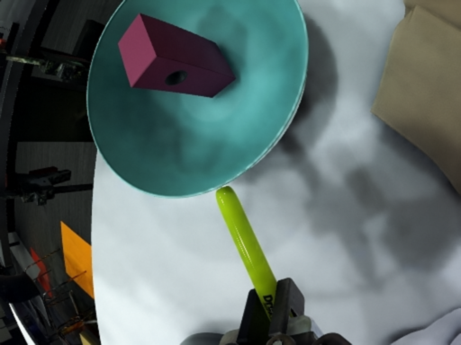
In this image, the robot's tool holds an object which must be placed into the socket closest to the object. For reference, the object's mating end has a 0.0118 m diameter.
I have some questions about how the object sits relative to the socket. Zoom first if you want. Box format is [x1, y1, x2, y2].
[80, 40, 320, 280]
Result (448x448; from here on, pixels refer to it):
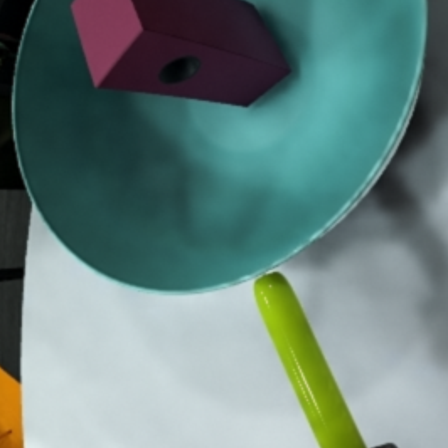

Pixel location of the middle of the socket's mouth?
(179, 70)

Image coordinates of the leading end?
(266, 276)

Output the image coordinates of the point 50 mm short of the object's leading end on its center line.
(337, 433)

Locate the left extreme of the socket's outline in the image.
(162, 78)

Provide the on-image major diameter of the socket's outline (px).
39 px

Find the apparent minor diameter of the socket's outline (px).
20 px

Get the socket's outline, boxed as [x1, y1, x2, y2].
[161, 57, 198, 82]

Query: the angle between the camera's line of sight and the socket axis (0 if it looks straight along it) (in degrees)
57°

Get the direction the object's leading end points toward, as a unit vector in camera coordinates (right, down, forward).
[-0.40, -0.87, 0.27]

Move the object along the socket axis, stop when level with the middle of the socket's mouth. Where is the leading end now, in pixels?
(174, 71)

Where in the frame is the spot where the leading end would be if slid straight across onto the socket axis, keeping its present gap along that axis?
(271, 274)

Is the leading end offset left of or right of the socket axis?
Left

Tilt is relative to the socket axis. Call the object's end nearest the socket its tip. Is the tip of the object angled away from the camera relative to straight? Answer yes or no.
yes
